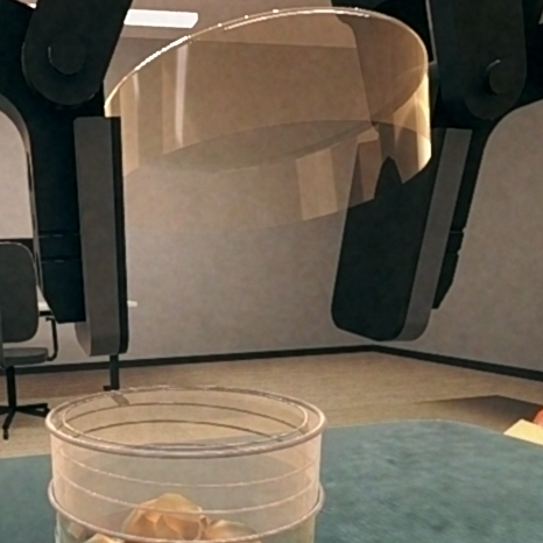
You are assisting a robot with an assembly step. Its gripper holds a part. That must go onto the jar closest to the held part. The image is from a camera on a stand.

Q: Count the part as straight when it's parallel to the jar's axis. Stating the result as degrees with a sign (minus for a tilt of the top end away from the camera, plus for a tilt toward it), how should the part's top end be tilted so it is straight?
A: +10°

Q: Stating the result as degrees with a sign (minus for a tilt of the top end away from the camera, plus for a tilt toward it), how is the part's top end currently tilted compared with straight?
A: -10°

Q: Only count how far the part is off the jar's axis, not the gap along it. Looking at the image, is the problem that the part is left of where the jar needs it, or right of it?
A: It's right of it.

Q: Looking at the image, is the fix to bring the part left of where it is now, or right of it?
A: The fix is to bring it left.

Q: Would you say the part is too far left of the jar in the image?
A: No

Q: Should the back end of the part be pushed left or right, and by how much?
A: Right, 4°

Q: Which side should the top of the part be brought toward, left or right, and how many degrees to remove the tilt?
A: Right, 4°

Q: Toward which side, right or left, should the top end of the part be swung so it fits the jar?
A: right
